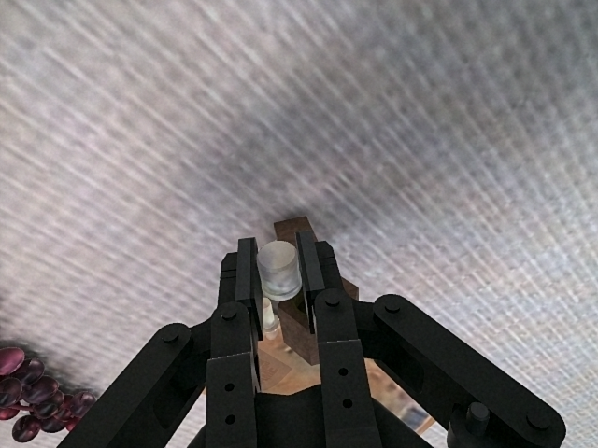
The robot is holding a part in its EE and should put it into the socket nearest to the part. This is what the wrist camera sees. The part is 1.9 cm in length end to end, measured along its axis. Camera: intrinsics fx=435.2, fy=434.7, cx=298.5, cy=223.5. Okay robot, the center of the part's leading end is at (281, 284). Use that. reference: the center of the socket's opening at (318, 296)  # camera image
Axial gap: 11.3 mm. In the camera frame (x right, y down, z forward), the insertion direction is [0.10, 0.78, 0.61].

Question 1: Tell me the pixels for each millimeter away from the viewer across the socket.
1.7
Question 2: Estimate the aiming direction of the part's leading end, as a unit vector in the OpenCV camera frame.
[0.08, 0.73, 0.68]
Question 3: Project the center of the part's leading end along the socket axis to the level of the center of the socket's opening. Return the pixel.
(284, 302)
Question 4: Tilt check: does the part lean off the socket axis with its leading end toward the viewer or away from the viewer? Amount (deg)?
Away, 5°
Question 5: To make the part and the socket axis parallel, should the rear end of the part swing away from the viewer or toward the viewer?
Away
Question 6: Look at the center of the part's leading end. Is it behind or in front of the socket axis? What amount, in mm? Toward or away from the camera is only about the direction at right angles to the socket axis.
In front, 0.6 mm
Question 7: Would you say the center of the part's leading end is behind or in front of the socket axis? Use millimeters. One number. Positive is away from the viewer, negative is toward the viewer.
-0.6
